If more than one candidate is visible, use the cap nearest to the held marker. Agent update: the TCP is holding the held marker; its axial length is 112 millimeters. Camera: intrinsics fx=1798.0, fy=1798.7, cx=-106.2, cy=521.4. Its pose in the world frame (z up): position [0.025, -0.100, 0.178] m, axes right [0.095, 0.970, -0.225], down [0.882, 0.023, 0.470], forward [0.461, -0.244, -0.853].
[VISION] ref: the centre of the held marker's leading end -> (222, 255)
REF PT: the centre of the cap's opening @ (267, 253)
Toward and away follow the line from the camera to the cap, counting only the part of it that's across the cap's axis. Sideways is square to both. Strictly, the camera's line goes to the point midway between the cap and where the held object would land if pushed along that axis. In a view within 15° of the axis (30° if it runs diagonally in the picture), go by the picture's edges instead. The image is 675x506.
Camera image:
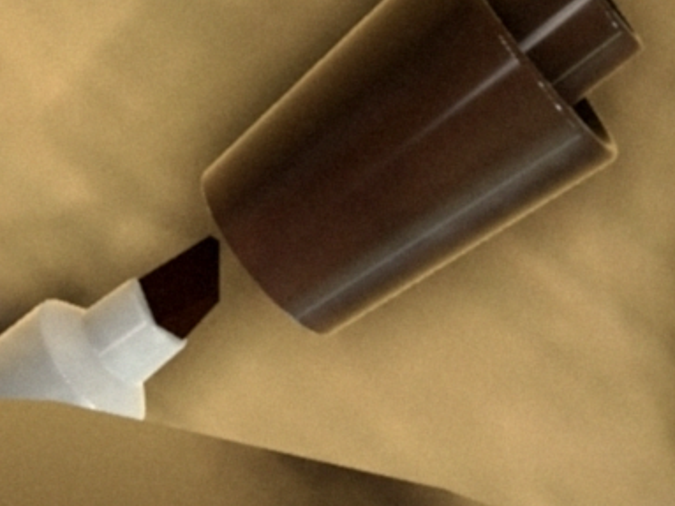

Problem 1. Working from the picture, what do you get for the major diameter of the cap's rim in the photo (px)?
186 px

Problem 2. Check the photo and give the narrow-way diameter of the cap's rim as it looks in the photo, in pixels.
48 px

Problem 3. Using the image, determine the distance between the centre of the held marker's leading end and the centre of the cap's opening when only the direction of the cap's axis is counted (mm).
2.8 mm

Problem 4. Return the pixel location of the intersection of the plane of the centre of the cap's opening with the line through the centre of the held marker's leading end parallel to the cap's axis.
(252, 231)

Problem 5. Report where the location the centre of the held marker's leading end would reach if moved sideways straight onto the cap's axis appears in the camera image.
(237, 276)

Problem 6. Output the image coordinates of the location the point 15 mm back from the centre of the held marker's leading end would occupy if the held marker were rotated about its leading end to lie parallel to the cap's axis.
(76, 369)

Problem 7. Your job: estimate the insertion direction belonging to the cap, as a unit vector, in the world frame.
[-0.63, 0.77, 0.00]

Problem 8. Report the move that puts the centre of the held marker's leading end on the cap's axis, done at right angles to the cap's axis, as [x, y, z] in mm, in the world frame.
[1.4, 1.2, 0.9]

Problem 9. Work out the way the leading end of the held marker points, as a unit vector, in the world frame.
[-0.63, 0.77, 0.01]

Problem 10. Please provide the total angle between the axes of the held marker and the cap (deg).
0.2°
